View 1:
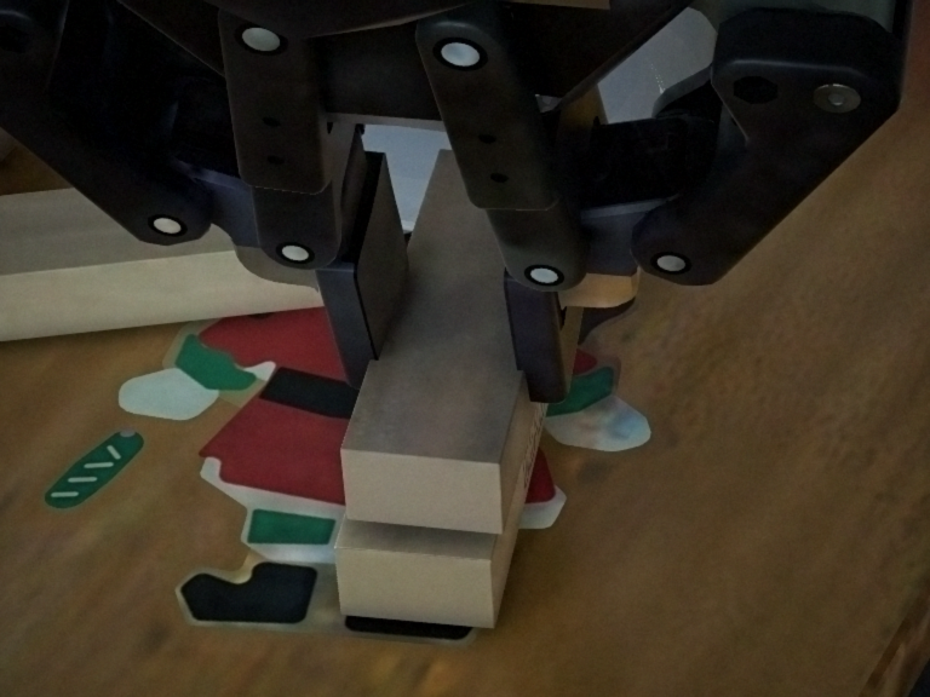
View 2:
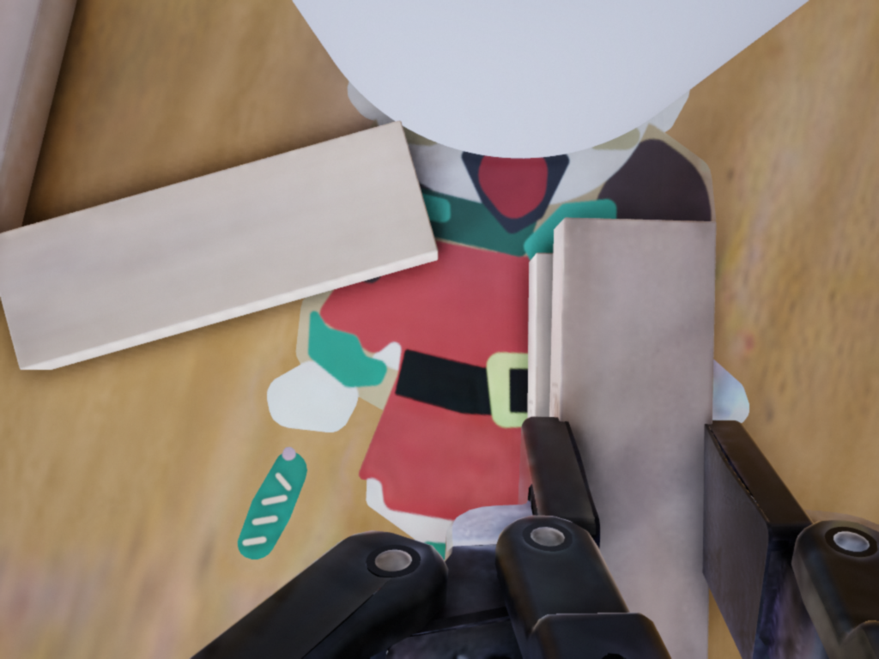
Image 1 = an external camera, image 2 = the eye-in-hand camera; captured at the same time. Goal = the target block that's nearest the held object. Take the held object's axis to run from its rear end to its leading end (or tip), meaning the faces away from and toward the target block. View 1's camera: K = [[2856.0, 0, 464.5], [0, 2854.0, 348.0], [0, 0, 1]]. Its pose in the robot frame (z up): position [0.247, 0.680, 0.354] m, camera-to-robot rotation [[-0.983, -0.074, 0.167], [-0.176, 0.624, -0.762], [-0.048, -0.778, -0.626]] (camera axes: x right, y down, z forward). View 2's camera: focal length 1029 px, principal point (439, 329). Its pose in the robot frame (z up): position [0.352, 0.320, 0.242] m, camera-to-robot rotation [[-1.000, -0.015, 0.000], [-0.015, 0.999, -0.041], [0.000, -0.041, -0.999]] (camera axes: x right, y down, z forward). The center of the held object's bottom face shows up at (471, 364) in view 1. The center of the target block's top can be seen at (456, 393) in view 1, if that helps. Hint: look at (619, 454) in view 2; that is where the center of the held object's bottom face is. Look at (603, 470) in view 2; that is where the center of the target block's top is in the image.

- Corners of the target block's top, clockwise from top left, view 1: (425, 246), (568, 256), (492, 563), (330, 548)
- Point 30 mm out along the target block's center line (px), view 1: (446, 243)
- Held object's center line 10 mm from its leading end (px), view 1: (468, 316)
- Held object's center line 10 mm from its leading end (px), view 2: (630, 460)
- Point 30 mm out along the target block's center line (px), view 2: (636, 490)
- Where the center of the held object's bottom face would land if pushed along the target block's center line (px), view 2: (615, 452)
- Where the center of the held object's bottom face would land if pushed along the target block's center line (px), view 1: (472, 382)
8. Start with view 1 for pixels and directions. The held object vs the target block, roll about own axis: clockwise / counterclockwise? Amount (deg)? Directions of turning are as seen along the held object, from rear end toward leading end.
Clockwise, 0.6 degrees
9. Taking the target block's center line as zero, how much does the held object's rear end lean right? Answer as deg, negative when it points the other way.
0.0
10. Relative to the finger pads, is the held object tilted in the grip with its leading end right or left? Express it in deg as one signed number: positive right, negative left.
+0.3
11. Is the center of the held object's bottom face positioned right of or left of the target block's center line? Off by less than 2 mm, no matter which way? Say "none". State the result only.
Right
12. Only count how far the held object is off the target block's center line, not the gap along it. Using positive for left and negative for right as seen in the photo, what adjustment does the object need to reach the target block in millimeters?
+2.7 mm
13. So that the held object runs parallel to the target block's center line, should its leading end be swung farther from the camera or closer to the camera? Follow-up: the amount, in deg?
Closer, 1.0 degrees
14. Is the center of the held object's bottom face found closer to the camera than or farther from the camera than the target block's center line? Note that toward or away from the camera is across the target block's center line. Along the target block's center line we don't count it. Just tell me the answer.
Farther
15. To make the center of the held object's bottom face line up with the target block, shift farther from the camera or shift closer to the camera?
Closer
